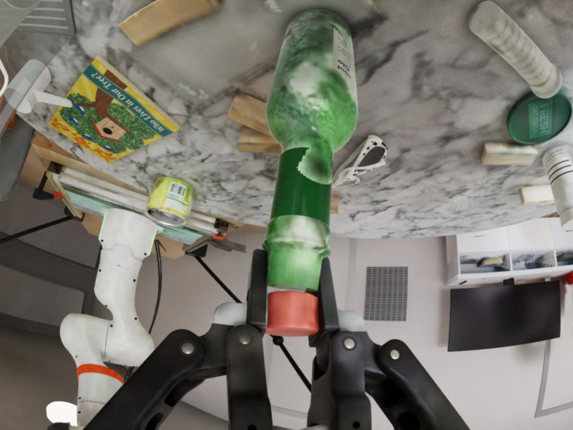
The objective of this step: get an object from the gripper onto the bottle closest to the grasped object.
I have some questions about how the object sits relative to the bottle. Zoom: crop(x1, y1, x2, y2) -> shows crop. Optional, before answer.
crop(230, 250, 340, 360)
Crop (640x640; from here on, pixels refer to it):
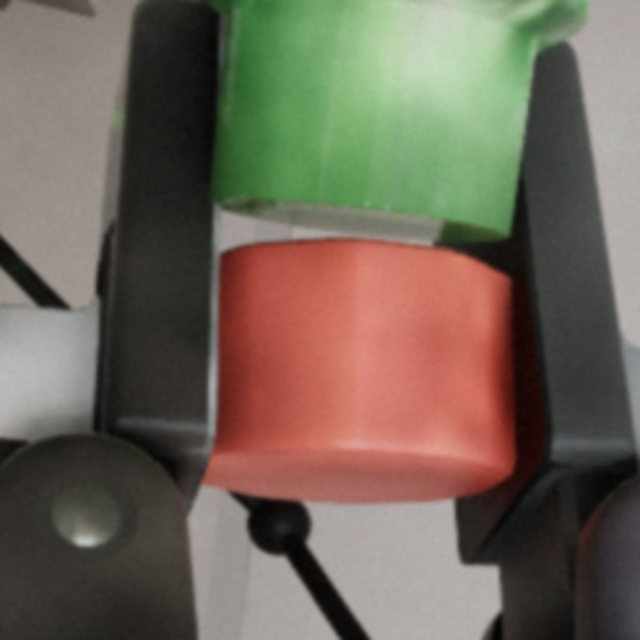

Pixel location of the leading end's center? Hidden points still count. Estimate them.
(348, 287)

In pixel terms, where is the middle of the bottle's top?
(359, 223)

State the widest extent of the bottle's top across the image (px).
303

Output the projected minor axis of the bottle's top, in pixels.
28

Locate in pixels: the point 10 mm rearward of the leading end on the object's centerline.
(344, 420)

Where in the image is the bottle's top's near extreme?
(361, 207)

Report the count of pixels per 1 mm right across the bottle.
15.0

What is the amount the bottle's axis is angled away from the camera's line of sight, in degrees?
84.7

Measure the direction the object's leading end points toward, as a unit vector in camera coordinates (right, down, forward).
[0.03, -0.82, 0.58]

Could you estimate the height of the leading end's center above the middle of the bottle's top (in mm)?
3.9

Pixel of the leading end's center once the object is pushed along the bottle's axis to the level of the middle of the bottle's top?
(354, 233)

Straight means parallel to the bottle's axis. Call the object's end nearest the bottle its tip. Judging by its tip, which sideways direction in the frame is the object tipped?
Left

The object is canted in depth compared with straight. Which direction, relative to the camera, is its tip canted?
Away from the camera

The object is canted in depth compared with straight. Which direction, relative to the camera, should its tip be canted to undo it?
Toward the camera

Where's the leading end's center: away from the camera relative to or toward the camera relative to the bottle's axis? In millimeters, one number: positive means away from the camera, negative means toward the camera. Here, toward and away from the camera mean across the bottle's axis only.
+8.8

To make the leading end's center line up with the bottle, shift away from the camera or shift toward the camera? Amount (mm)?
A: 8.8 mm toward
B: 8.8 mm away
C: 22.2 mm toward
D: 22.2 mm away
A
